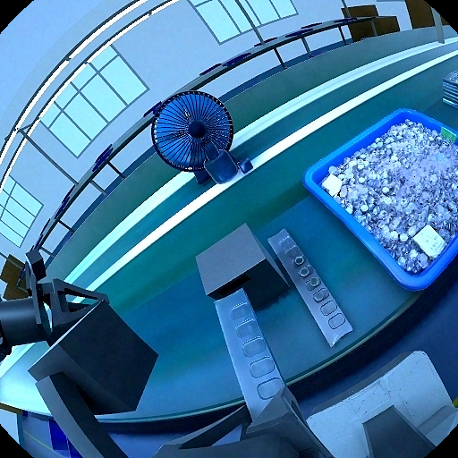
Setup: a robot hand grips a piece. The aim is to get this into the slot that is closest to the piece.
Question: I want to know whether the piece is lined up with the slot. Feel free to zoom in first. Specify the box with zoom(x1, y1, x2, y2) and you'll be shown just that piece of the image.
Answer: zoom(160, 250, 320, 410)
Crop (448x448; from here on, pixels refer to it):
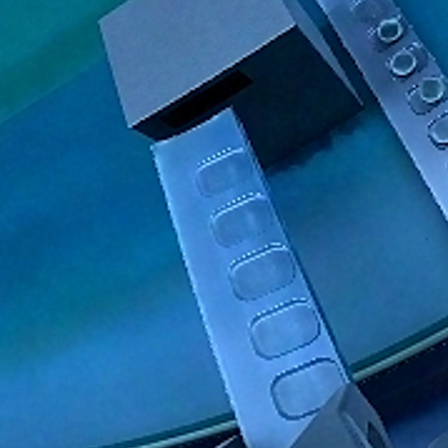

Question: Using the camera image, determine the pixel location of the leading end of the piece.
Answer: (195, 132)

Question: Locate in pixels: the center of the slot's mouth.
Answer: (205, 100)

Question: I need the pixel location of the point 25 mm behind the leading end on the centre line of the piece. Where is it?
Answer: (214, 185)

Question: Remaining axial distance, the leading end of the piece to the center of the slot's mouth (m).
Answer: 0.0111 m

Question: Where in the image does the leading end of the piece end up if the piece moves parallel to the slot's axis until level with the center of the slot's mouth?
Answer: (186, 108)

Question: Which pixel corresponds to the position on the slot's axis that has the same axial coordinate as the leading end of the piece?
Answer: (215, 124)

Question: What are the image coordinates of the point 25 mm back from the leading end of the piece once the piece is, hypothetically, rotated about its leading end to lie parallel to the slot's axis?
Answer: (217, 189)

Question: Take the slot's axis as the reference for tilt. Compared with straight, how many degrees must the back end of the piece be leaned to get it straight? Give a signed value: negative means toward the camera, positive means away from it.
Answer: +7.9°

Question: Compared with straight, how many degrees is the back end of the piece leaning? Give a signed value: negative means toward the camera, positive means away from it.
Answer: -7.9°

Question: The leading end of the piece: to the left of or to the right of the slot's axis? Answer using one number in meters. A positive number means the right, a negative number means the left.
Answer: -0.0080

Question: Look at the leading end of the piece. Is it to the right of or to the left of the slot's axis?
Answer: left

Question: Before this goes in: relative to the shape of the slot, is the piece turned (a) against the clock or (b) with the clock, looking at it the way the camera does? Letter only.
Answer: b

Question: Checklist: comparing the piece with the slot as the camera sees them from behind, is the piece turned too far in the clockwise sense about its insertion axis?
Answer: Yes
